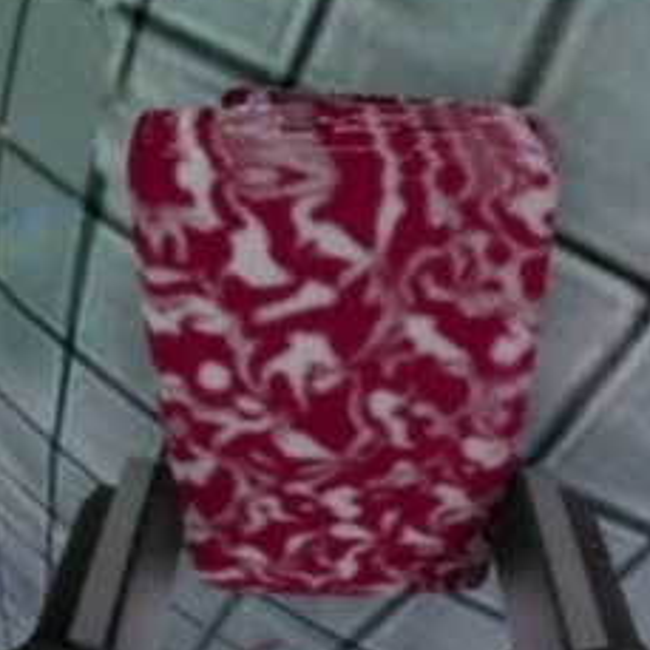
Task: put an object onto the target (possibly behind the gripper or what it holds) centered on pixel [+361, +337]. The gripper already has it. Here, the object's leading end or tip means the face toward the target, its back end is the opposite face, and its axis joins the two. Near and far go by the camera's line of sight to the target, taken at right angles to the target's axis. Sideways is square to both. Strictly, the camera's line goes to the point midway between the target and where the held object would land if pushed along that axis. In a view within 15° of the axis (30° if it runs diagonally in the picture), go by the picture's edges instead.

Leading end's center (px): (334, 377)
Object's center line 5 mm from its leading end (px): (333, 394)
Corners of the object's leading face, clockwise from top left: (133, 109), (529, 106), (479, 544), (198, 546)
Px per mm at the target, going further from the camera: 4.5
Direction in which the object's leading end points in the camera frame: [-0.03, -0.24, 0.97]
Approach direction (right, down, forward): [0.34, -0.22, 0.92]
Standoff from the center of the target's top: 14.1 mm
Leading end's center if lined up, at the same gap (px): (332, 375)
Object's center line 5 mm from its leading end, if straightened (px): (322, 393)
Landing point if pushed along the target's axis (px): (362, 339)

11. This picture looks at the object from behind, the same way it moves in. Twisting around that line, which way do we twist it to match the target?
Clockwise.

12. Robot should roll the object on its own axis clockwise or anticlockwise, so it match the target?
clockwise

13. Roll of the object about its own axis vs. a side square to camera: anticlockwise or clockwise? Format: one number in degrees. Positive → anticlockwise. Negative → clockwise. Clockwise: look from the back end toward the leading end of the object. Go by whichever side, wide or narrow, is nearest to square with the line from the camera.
2
